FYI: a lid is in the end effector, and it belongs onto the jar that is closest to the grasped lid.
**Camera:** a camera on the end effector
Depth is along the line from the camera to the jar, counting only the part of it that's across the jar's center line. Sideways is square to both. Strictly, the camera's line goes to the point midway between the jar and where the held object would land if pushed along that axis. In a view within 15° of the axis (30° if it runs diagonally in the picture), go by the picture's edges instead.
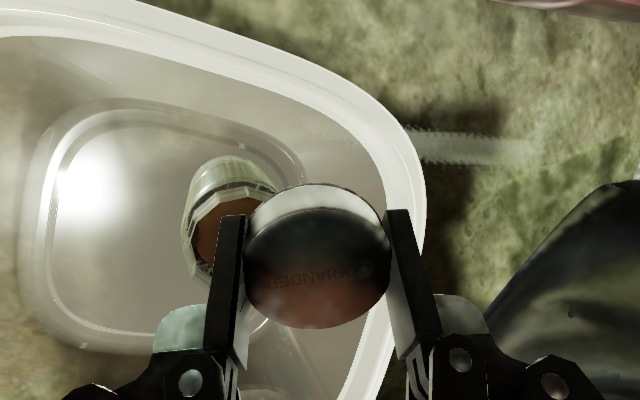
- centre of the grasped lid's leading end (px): [314, 245]
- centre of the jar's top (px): [245, 249]
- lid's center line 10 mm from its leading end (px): [316, 265]
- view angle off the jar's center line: 22 degrees
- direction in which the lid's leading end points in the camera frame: [-0.07, -0.46, 0.89]
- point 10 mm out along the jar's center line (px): [248, 261]
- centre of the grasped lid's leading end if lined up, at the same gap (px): [248, 260]
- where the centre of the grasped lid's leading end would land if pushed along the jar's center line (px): [306, 235]
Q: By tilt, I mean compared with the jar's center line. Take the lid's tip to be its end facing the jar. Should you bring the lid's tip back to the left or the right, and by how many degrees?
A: The left, 17°
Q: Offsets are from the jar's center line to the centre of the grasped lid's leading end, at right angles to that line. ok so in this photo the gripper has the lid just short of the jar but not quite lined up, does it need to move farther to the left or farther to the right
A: farther to the left
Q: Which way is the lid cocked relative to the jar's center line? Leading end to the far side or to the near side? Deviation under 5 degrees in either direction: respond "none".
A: near side
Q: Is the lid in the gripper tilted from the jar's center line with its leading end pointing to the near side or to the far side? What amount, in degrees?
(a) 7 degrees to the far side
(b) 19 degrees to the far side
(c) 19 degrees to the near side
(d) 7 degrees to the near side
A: d
